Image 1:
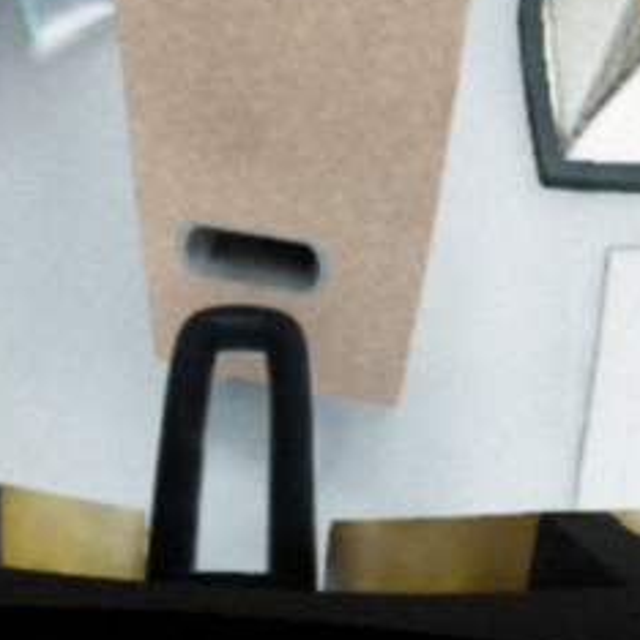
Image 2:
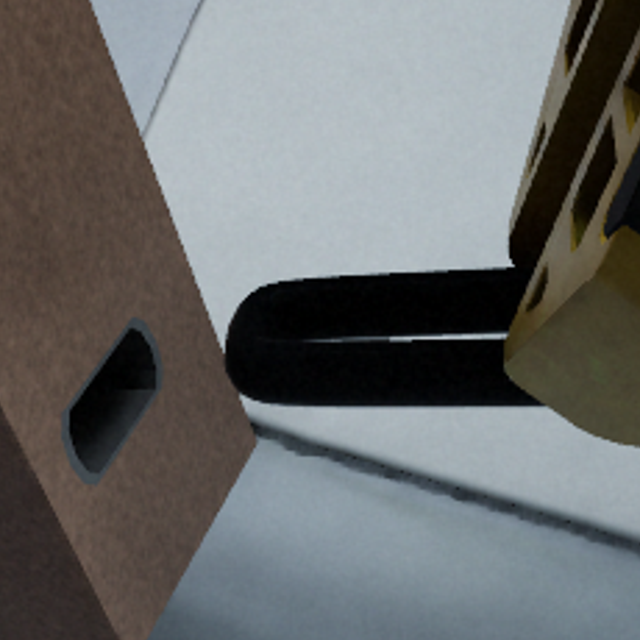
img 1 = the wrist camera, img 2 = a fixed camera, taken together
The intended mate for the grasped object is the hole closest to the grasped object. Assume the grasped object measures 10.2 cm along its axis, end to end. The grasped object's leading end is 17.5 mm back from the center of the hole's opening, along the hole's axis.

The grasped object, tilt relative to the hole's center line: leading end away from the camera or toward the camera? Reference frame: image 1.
Toward
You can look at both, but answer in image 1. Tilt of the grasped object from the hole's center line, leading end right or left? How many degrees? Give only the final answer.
Left, 15 degrees
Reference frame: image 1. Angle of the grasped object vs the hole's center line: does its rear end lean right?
Yes
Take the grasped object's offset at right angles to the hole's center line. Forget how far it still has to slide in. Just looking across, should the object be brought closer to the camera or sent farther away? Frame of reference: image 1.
farther away
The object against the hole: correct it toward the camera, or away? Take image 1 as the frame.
away
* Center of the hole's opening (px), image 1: (251, 259)
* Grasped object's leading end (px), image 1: (242, 310)
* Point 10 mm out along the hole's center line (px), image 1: (235, 301)
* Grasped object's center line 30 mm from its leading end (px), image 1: (233, 507)
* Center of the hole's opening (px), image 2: (115, 399)
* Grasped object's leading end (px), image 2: (226, 343)
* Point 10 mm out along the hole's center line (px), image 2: (179, 399)
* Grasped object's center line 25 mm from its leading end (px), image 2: (432, 338)
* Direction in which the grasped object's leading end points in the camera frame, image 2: [-0.96, 0.01, 0.29]
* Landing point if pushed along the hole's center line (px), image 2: (110, 347)
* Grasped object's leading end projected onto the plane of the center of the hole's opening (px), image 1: (272, 234)
